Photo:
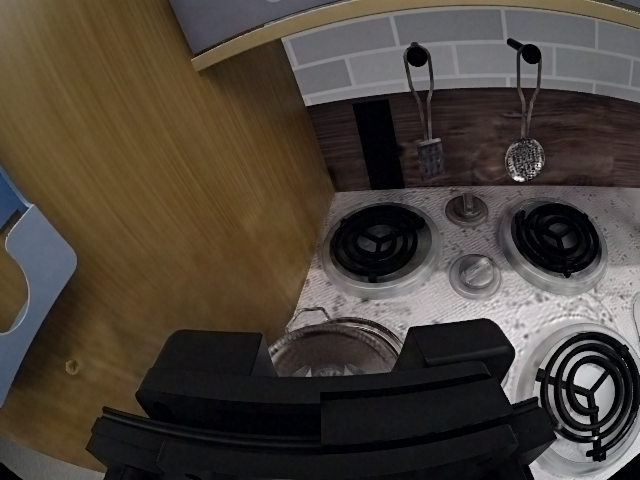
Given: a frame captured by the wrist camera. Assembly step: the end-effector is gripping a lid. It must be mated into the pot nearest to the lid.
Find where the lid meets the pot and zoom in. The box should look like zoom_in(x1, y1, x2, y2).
zoom_in(210, 230, 460, 480)
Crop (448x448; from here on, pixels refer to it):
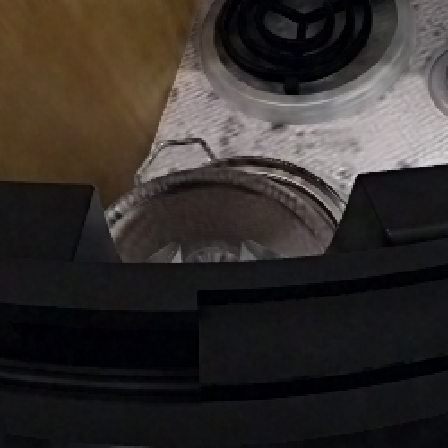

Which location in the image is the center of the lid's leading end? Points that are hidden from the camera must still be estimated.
(211, 290)

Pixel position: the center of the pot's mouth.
(229, 270)

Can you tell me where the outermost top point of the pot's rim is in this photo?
(226, 160)

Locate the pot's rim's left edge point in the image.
(110, 279)

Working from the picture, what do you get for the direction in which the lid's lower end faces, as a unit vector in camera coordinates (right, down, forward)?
[0.00, 0.70, 0.71]

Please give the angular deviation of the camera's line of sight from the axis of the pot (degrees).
22

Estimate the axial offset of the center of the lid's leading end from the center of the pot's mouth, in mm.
21.0

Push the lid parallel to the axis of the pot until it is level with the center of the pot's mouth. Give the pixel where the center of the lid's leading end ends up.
(226, 304)

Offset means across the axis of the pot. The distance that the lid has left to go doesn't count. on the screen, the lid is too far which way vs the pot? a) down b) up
a

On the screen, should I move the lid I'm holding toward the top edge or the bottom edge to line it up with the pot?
top

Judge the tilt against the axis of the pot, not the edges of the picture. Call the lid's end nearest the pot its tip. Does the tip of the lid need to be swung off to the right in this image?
Yes.

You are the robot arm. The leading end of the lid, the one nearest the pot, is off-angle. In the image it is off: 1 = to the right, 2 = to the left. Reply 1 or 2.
2

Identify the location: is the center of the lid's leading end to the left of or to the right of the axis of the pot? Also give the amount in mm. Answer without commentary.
1.7 mm left

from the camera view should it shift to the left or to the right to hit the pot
to the right

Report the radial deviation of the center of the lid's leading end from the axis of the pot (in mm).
13.4
